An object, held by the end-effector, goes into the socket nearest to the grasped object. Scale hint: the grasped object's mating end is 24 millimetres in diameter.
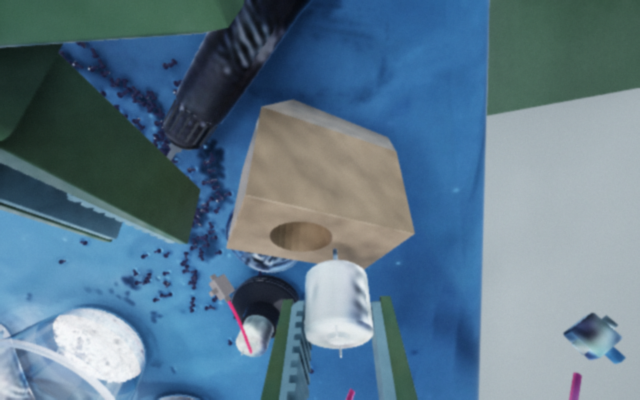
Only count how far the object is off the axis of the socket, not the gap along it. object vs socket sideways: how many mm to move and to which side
14.4 mm, left
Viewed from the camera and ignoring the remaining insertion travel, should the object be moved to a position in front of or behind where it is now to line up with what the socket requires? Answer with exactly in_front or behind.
in_front
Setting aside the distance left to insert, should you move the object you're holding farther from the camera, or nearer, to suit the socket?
Nearer
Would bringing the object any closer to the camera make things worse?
No
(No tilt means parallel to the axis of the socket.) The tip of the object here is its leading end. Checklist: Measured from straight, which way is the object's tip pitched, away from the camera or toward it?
The tip is pitched 11° away from the camera.
